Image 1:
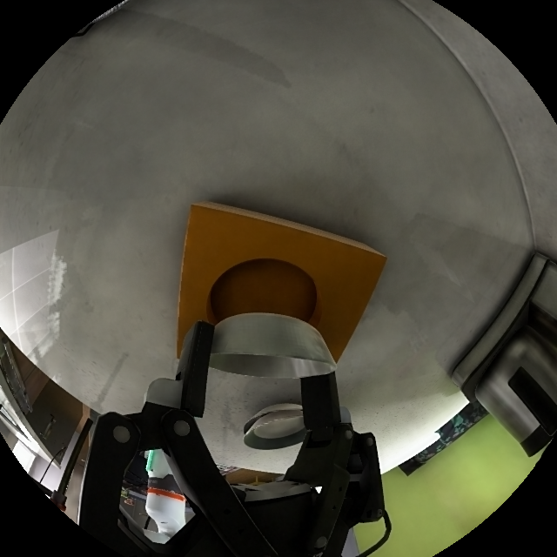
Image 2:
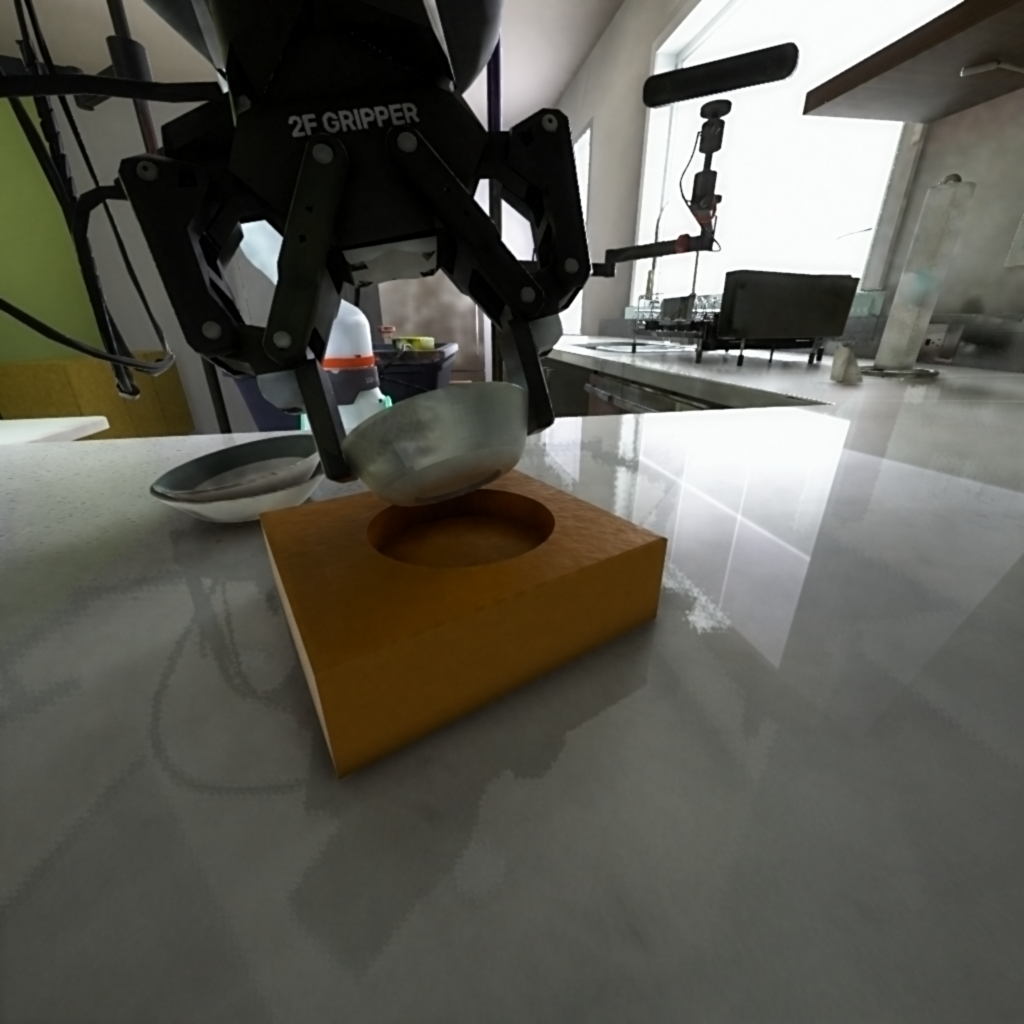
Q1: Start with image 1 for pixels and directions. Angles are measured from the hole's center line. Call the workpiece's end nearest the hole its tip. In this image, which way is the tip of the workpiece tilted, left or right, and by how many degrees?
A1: Right, 9 degrees
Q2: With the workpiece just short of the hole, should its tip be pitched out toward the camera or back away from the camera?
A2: Back away from the camera
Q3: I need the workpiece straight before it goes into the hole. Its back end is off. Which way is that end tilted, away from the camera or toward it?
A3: Away from the camera.
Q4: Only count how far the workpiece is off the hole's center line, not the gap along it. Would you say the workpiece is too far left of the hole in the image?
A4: No
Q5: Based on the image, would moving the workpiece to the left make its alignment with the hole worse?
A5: No
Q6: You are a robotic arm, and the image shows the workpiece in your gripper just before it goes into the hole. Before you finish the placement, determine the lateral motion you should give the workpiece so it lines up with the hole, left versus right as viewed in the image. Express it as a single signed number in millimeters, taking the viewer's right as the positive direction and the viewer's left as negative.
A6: -0.9 mm
